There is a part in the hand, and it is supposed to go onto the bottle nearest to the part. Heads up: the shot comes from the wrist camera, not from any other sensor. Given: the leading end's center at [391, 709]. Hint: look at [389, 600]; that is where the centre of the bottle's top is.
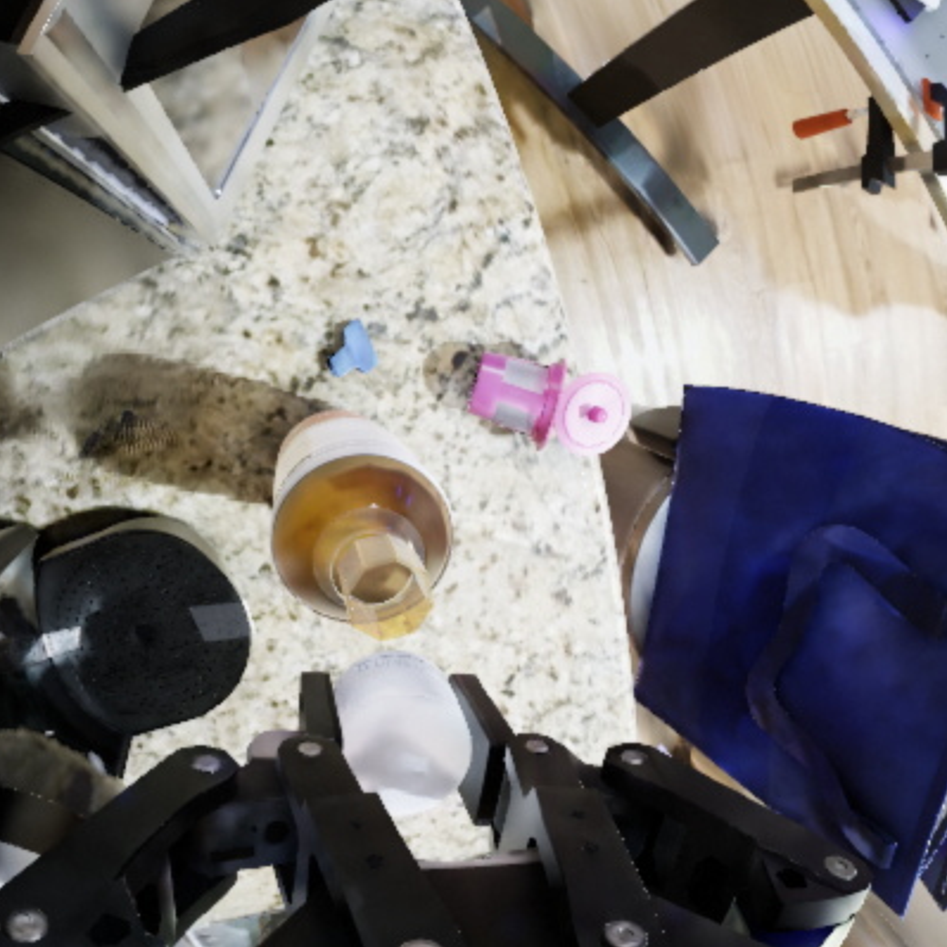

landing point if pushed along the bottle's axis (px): [375, 646]
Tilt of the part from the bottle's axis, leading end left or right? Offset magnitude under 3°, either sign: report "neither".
neither
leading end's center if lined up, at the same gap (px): [409, 656]
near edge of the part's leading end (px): [373, 652]
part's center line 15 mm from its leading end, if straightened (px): [400, 743]
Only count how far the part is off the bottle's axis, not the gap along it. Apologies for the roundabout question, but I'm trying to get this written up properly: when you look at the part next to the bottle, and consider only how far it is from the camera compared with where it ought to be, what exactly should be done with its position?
Move it closer to the camera
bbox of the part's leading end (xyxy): [329, 650, 453, 764]
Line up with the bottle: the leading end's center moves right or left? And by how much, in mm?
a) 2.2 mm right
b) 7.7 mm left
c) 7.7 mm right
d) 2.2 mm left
c
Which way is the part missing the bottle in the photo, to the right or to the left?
It's missing it to the left.
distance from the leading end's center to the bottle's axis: 14.6 mm
